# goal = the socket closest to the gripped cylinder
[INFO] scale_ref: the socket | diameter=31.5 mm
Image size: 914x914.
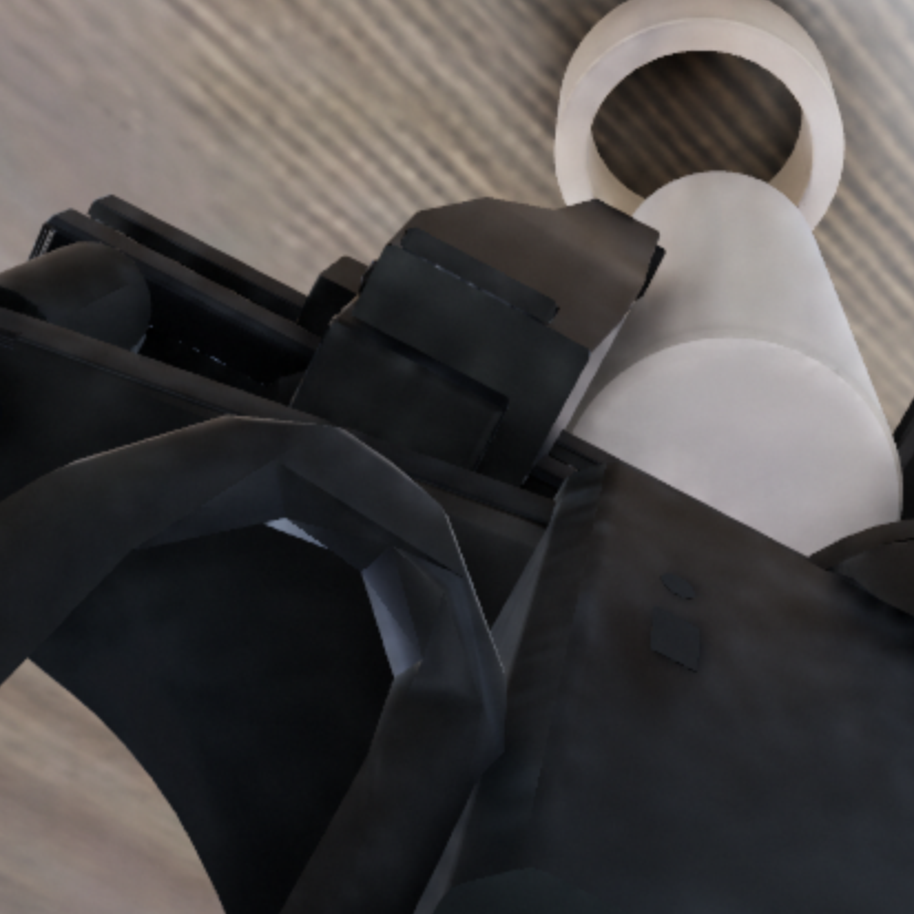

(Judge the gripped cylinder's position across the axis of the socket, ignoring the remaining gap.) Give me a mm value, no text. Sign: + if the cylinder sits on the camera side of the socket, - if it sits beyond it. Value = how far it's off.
-15.2

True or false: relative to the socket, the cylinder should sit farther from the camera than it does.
False

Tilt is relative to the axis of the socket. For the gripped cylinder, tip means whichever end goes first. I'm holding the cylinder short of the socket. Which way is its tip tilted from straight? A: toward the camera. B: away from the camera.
B

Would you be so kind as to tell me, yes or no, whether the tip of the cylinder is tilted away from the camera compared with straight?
Yes

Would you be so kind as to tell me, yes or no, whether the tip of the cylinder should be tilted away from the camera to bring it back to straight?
No

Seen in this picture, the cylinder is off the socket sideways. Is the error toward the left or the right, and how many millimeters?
Toward the right, 1.1 mm
